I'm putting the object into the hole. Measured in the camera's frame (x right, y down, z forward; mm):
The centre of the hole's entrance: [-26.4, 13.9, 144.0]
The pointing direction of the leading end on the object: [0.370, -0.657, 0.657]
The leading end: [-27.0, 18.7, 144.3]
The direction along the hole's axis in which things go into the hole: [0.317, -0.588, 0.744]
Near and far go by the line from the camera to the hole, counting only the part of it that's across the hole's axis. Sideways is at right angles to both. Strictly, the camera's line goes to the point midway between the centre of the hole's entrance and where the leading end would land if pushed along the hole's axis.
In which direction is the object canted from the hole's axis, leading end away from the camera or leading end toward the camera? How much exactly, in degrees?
toward, 7 degrees
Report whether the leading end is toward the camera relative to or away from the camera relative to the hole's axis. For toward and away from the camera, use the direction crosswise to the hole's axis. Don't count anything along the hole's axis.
away
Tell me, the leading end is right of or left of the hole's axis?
right
